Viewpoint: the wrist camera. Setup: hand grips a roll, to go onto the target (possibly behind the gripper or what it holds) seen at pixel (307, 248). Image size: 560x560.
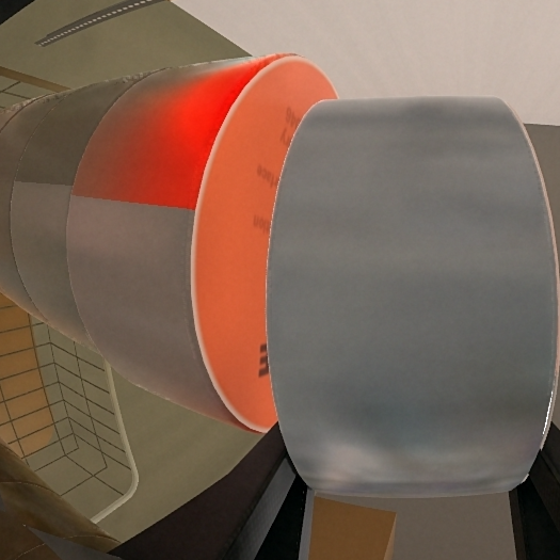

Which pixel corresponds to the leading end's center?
(335, 297)
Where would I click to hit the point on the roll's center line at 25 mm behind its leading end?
(410, 296)
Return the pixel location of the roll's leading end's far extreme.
(361, 293)
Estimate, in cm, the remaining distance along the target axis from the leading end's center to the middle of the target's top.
1.18 cm
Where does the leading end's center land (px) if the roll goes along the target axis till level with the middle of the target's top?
(303, 292)
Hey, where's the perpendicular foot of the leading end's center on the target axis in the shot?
(339, 251)
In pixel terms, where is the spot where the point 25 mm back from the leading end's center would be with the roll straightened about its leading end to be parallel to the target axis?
(409, 305)
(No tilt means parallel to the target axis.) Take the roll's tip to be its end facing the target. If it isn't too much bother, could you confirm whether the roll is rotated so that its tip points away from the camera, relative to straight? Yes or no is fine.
No
